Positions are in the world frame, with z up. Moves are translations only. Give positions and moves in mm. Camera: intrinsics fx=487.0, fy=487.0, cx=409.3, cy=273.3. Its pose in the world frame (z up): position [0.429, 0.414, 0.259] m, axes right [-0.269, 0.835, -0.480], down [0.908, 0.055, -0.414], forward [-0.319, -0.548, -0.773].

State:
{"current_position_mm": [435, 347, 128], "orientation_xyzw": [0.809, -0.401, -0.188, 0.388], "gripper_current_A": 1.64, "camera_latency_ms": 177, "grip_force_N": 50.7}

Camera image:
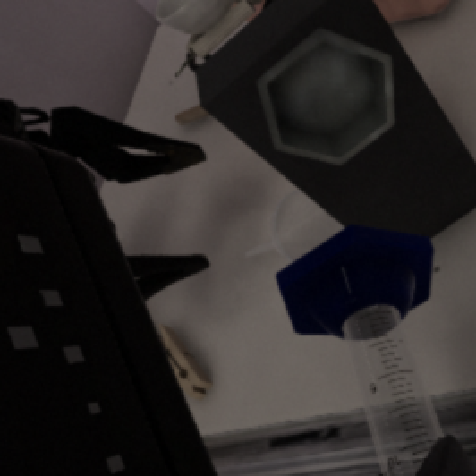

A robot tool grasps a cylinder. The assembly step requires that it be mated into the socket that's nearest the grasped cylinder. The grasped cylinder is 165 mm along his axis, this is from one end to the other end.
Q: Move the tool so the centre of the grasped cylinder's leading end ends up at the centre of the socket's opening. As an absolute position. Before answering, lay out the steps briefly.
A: Now at [435, 347, 128]
Move by [-94, -59, -7]
x: 435 - 94 = 341
y: 347 - 59 = 288
z: 128 - 7 = 121
Final answer: [341, 288, 121]
